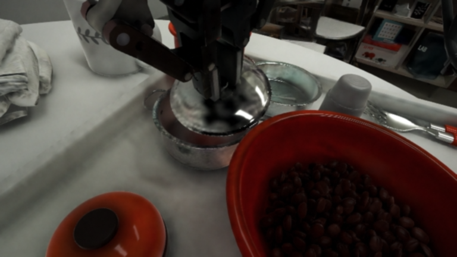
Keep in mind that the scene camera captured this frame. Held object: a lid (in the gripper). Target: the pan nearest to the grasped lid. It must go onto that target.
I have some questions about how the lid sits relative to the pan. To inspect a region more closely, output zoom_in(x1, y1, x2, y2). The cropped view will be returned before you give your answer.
zoom_in(90, 0, 320, 230)
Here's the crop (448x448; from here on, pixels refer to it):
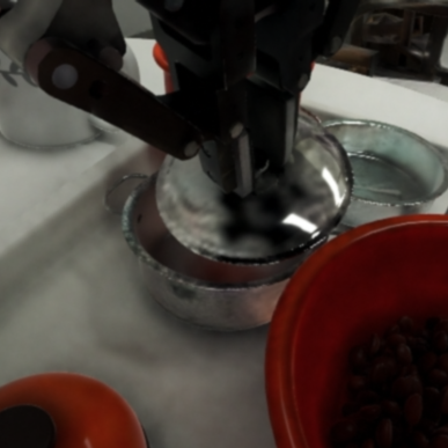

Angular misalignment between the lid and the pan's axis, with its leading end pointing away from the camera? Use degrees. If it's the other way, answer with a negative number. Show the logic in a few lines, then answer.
Leading end at [254, 179]
10 mm back along its center line: [251, 164]
If it were straight, that would be at [255, 160]
The difference has a component of 3.5 px towards the camera
At about 1.25 px/mm, that's 3.5 / 1.25 = 2.8 mm
Its back end leans asin(2.8 / 10) = 16° that way, so its leading end points away from the camera
Answer: 16

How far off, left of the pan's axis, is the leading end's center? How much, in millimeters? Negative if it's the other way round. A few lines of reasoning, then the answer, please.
Leading end at [254, 179], pan at [228, 212]
Gap along the axis ≈ 18.4 mm
Pushed straight on, it lands at [251, 210]
Its miss has a component of 23.0 px right
Scale that way ≈ 2.07 px/mm
Offset = 23.0 / 2.07 = 11.1 mm
Answer: -11.1
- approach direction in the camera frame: [-0.09, 0.72, 0.69]
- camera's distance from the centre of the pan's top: 21.2 cm
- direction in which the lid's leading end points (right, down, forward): [0.06, 0.50, 0.87]
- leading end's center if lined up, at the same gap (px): [229, 180]
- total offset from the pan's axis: 11.4 mm
